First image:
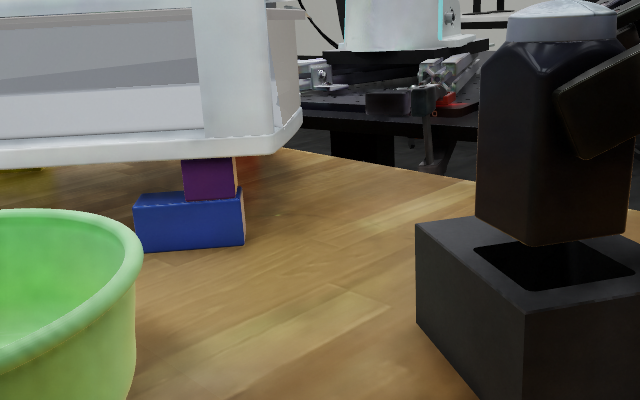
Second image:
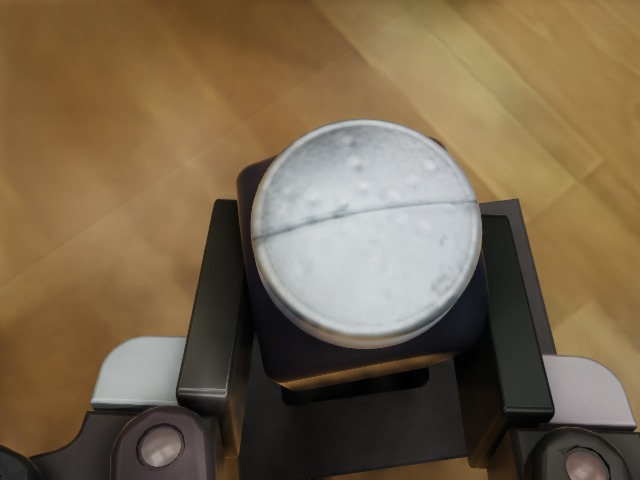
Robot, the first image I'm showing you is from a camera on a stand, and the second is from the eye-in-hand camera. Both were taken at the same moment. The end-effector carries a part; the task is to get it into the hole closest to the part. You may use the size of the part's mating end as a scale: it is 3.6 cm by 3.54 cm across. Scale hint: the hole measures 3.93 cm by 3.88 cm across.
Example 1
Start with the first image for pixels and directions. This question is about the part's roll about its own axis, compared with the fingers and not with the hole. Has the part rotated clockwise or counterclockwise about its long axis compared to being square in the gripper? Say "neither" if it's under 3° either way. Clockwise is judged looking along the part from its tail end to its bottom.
Counterclockwise
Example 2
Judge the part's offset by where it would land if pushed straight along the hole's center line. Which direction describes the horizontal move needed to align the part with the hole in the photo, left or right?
Right
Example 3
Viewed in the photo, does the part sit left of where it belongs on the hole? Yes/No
Yes
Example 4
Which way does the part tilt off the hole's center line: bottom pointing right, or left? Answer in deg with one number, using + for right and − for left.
-1
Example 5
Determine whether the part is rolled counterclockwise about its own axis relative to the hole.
Yes
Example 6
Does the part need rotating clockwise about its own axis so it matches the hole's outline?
Yes
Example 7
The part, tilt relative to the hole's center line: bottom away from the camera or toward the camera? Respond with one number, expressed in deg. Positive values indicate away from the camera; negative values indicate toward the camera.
-1
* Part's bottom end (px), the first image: (546, 224)
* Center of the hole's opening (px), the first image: (549, 260)
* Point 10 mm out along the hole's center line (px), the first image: (551, 232)
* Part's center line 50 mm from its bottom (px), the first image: (555, 71)
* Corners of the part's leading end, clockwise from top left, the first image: (471, 216), (558, 204), (629, 233), (530, 248)
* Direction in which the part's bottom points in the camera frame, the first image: [0.04, 0.96, 0.27]
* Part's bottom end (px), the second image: (347, 305)
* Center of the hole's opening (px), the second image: (343, 320)
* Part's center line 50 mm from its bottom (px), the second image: (366, 253)
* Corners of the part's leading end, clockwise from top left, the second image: (263, 247), (403, 223), (435, 365), (286, 393)
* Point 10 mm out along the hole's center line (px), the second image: (344, 313)
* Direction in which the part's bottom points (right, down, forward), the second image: [-0.02, 0.27, 0.96]
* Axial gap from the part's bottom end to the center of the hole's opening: 12.7 mm
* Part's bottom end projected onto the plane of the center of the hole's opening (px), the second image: (345, 314)
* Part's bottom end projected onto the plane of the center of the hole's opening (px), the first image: (544, 260)
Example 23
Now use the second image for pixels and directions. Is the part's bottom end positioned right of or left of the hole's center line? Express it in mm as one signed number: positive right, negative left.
+0.5
